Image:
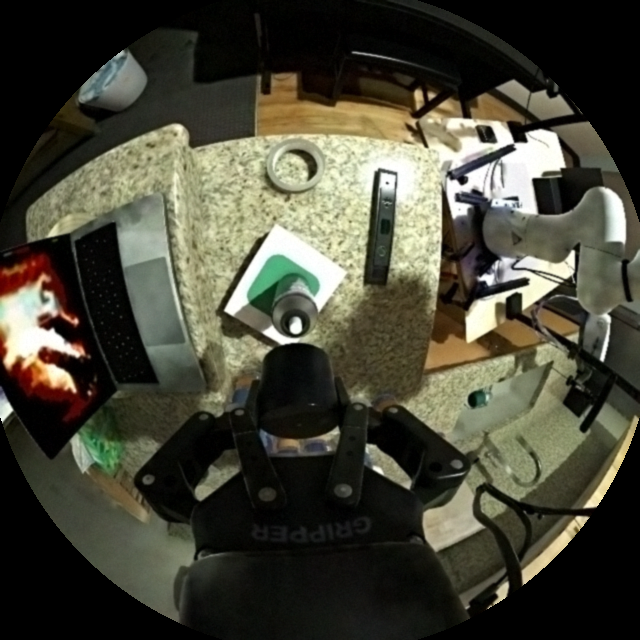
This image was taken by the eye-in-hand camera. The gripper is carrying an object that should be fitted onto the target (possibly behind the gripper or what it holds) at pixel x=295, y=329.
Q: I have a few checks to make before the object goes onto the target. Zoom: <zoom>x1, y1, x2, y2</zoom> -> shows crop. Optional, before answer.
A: <zoom>240, 290, 360, 410</zoom>
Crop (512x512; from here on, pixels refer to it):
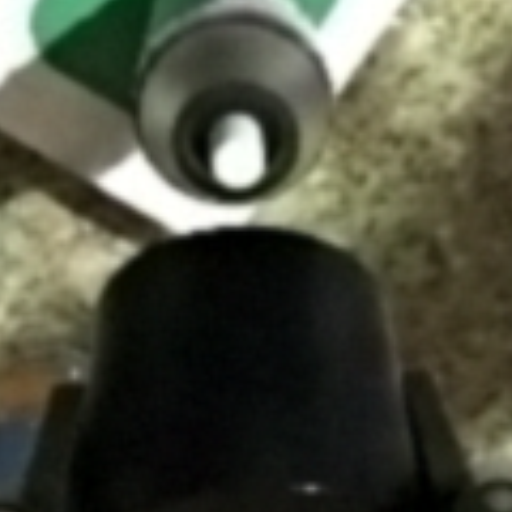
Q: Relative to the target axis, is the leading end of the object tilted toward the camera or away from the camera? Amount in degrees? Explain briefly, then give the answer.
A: If it were straight, the object would be seen about 33° from end-on
It's seen about 50° from end-on
Its tail end leans 50 - 33 = 17° away from the camera, so its leading end points toward the camera
So: toward, 17°
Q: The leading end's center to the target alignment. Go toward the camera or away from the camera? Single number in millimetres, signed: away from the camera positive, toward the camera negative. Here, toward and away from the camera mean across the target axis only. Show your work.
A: Leading end at (241, 329), target at (237, 166)
Gap along the axis ≈ 52.8 mm
Pushed straight on, it lands at (234, 198)
Its miss has a component of 31.5 px away from the camera
Scale that way ≈ 4.14 px/mm
Offset = 31.5 / 4.14 = 7.6 mm
So: -7.6
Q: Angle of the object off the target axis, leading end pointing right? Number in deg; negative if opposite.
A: 1
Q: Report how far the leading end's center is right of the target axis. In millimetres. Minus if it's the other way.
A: -0.9
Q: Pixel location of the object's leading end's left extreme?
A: (95, 333)
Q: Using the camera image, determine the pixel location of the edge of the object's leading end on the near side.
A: (234, 223)
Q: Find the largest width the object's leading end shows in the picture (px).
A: 295 px
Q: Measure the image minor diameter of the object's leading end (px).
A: 188 px
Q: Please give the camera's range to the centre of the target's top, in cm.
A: 21.4 cm
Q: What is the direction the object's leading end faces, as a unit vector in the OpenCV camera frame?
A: [-0.09, -0.63, 0.77]
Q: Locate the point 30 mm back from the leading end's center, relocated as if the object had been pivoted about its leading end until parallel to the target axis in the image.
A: (248, 439)
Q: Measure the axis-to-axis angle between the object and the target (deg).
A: 17°
